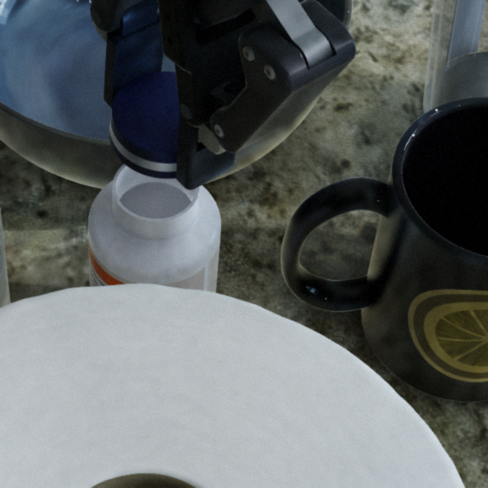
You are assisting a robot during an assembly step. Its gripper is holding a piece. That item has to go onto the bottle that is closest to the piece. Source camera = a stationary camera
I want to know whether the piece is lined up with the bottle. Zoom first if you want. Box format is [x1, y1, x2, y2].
[90, 70, 290, 270]
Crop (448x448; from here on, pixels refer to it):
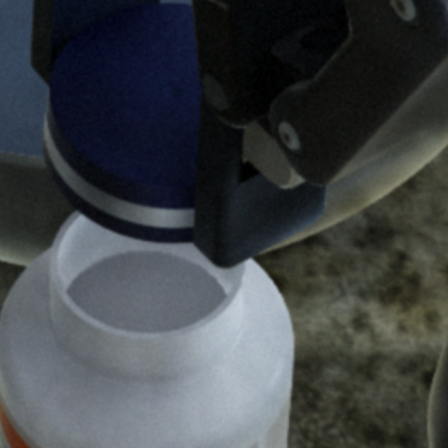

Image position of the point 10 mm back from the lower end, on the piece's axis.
(171,106)

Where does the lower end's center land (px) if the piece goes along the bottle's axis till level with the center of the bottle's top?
(165,221)

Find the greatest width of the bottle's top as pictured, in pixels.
195 px

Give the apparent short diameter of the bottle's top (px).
151 px

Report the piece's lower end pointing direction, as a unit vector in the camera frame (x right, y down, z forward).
[-0.09, 0.59, 0.80]

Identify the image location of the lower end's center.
(168,147)

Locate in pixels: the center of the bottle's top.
(147,261)

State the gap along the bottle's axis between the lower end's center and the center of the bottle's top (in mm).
18 mm

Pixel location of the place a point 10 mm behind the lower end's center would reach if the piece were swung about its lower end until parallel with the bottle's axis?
(169,106)

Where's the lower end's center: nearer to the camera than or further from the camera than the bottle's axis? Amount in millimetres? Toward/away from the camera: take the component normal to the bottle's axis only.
further, 9 mm

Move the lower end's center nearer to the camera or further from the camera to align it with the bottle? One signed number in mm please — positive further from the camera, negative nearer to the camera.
-9

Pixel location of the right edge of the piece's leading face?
(293,154)

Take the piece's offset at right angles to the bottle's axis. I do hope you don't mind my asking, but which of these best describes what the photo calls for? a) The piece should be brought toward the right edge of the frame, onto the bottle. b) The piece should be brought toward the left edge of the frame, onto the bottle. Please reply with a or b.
b

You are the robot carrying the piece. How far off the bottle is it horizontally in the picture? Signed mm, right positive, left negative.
+3 mm
